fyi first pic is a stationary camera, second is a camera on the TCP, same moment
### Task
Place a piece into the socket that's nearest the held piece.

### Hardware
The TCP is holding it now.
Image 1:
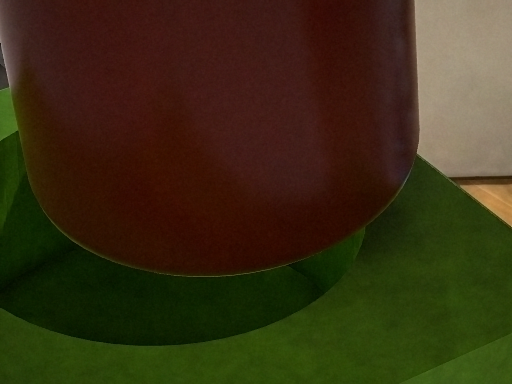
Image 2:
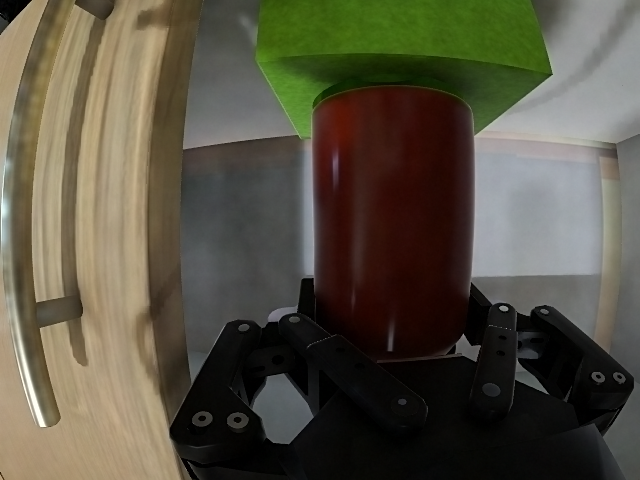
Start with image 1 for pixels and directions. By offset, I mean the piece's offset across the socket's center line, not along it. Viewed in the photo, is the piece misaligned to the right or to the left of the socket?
Right

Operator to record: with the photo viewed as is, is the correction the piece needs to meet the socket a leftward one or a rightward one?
Leftward

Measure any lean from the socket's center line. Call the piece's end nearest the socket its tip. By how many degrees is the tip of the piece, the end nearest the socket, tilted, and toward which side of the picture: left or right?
6° to the right

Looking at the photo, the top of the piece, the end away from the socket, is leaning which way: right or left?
left

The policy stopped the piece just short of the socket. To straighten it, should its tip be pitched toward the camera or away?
Its tip should be pitched toward the camera.

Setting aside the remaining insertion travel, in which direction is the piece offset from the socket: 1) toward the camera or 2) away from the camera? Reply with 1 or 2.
2

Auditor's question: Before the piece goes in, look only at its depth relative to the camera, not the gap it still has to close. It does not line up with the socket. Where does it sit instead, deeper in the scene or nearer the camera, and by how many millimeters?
Deeper in the scene, 9 mm
